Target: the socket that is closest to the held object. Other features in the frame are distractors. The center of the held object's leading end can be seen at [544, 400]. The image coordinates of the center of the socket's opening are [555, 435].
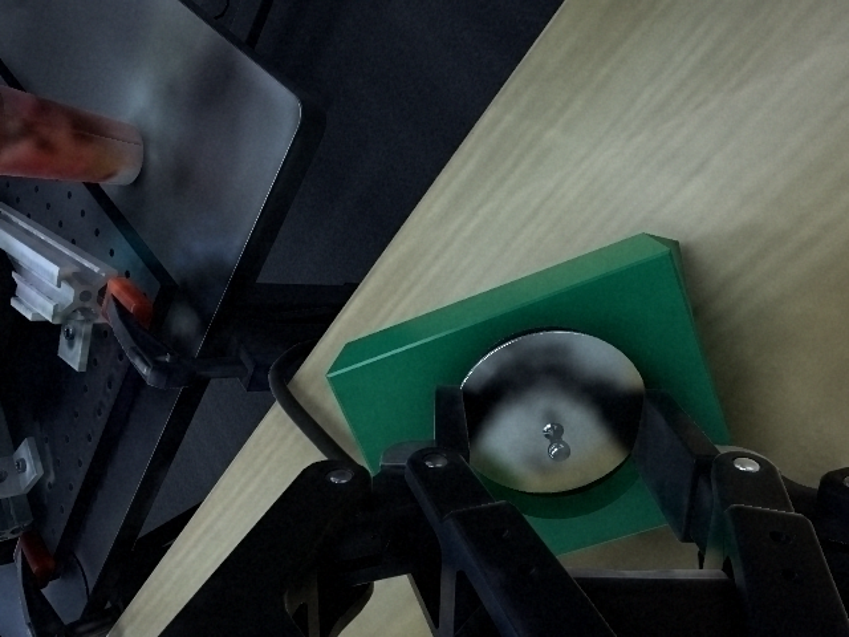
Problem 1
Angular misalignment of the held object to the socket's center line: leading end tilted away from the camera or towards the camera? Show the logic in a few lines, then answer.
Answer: Leading end at [544, 400]
20 mm back along its center line: [557, 446]
If it were straight, that would be at [552, 433]
The difference has a component of 14.2 px away from the camera
At about 3.75 px/mm, that's 14.2 / 3.75 = 3.8 mm
Its rear end leans asin(3.8 / 20) = 11° that way, so its leading end points towards the camera
Answer: Towards
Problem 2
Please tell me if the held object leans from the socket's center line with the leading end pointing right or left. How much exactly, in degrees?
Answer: Left, 1°
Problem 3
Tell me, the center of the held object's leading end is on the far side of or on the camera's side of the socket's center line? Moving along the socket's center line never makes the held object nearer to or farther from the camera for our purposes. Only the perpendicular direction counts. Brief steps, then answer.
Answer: Leading end at [544, 400], socket at [555, 435]
Gap along the axis ≈ 4.8 mm
Pushed straight in, it lands at [543, 394]
Its miss has a component of 43.2 px towards the camera
Scale that way ≈ 3.27 px/mm
Offset = 43.2 / 3.27 = 13.2 mm
Answer: Camera's side
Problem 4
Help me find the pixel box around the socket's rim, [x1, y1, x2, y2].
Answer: [460, 345, 653, 519]
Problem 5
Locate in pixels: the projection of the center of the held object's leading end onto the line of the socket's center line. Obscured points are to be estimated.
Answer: [557, 443]
